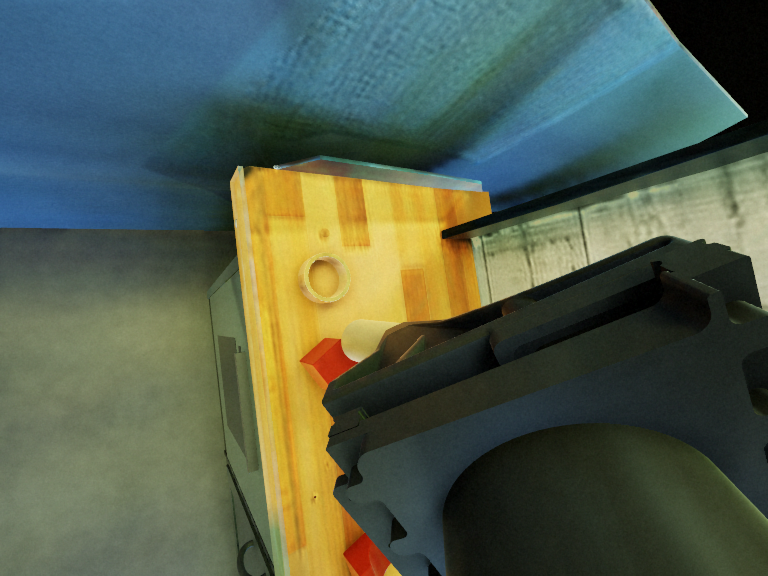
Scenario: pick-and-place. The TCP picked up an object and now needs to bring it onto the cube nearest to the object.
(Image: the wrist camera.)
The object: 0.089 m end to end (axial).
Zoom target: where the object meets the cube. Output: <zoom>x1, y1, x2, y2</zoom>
<zoom>230, 230, 430, 430</zoom>
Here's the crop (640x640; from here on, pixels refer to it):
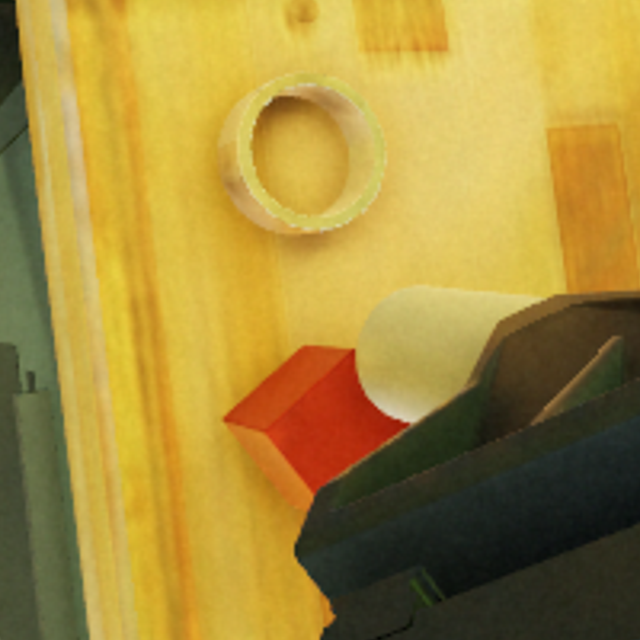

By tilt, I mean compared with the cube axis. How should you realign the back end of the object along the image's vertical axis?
Tilt it up

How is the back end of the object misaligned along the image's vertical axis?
Tilted down

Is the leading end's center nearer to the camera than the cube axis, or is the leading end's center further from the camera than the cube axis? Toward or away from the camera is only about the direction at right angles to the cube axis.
further

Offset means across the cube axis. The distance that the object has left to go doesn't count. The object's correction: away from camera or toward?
Toward the camera.

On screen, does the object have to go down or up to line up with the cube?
Down
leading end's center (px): [415, 352]
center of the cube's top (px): [348, 435]
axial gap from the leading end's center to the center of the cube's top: 20.6 mm
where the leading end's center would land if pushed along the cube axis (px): [372, 349]
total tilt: 4.2°
